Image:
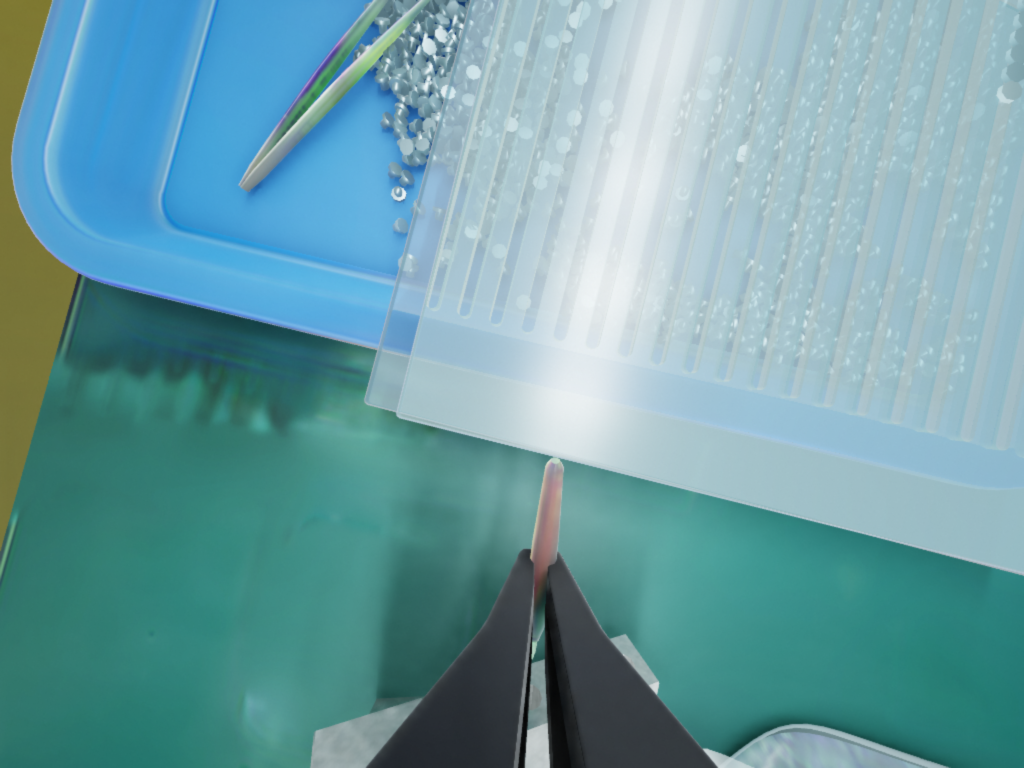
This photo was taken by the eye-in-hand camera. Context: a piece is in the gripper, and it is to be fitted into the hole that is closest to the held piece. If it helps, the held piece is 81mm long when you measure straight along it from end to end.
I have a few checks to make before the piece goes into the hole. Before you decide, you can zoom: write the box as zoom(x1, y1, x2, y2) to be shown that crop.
zoom(440, 530, 650, 740)
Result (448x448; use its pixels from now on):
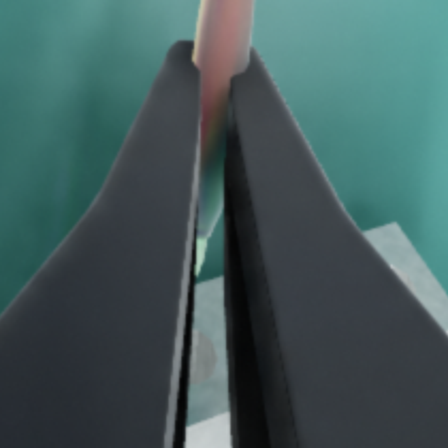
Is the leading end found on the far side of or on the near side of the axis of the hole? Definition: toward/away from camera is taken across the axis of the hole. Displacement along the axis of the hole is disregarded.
Far side
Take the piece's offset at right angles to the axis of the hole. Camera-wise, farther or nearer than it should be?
Farther
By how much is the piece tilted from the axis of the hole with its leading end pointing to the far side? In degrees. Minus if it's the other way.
+16
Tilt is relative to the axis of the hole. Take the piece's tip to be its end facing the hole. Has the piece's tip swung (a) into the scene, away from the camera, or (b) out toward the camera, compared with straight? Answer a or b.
a
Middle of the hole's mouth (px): (189, 355)
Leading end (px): (194, 272)
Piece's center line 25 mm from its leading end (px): (206, 180)
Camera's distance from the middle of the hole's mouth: 15.5 cm
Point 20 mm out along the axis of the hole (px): (198, 247)
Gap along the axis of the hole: 11.6 mm
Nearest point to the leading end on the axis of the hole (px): (194, 294)
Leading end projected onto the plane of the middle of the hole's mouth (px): (189, 333)
